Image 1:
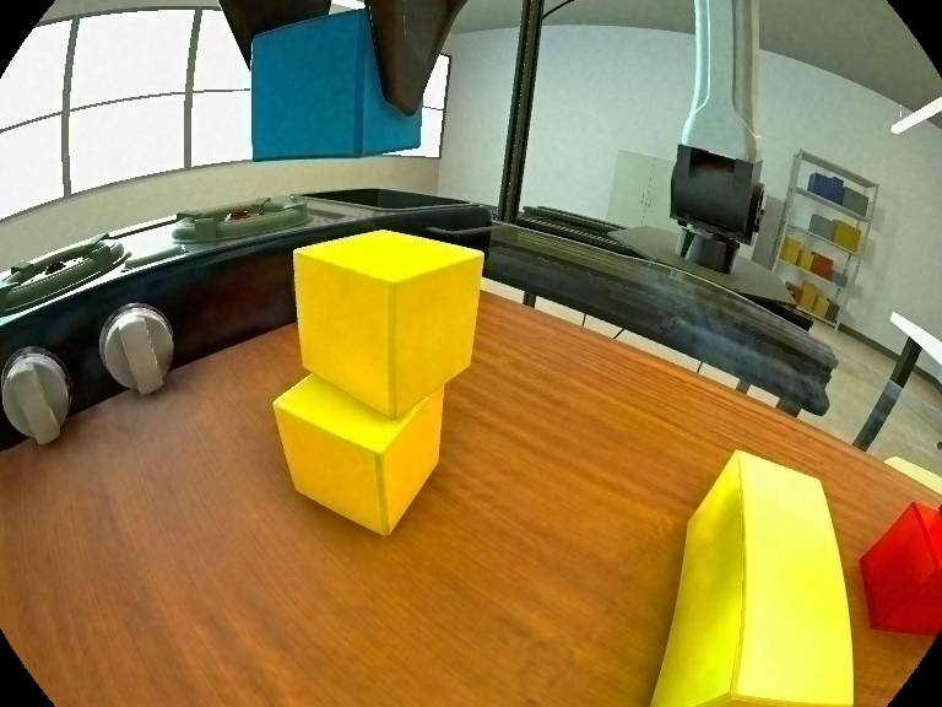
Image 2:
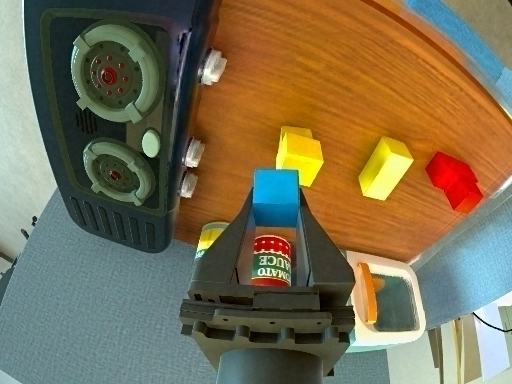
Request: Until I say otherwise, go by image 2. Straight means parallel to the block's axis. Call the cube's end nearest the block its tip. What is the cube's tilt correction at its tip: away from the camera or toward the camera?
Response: The tip needs 6° away from the camera.
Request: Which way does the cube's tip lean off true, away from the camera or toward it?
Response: Toward
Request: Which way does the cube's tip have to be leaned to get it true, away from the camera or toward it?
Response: Away
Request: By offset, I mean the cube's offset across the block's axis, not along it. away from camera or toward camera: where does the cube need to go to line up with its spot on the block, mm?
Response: away from camera, 7 mm
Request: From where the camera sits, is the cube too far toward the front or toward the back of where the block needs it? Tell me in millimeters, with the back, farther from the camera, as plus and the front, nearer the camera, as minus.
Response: -7 mm
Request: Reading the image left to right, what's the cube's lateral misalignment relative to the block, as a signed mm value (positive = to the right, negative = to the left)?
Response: -17 mm
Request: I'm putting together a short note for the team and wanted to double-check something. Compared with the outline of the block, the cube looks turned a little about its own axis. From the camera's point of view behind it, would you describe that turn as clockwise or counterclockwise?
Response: Counterclockwise
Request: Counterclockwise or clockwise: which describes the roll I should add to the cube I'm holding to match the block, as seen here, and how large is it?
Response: Clockwise, 15°.
